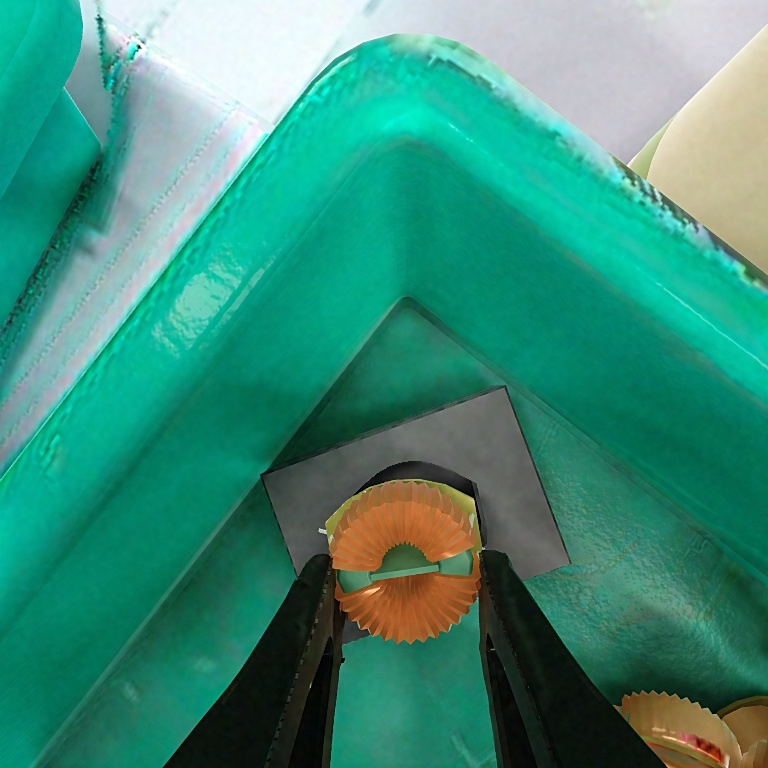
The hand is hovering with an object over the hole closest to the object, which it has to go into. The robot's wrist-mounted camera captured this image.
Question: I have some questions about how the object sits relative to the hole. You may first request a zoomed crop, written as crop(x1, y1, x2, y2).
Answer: crop(230, 400, 500, 670)
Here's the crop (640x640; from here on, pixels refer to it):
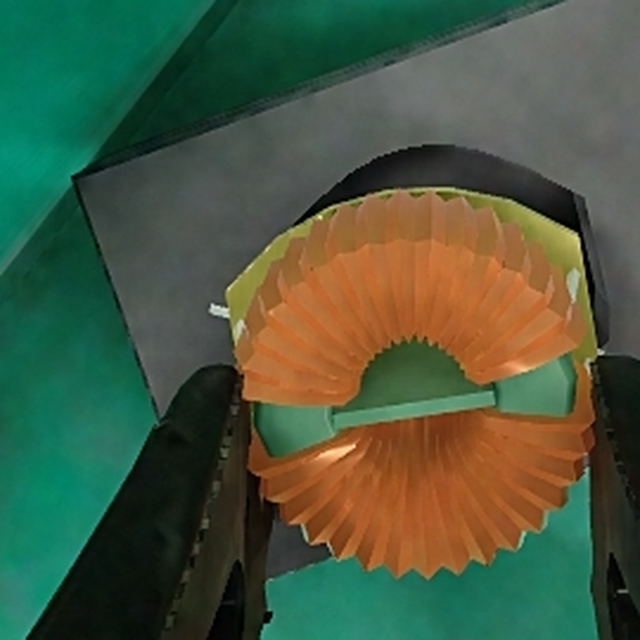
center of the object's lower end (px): (410, 336)
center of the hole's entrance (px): (438, 294)
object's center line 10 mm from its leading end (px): (409, 383)
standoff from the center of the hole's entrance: 13.2 mm
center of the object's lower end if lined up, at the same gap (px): (444, 333)
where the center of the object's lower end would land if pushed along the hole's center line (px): (408, 297)
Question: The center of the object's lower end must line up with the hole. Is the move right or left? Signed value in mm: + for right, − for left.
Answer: 3.2
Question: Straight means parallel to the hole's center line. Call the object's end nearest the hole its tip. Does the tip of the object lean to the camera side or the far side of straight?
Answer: It leans to the camera side, by 5°.
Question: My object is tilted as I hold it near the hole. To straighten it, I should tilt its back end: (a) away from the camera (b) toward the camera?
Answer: b
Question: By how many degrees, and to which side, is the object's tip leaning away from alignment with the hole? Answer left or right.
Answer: 2 degrees, right
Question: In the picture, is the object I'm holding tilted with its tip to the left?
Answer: No
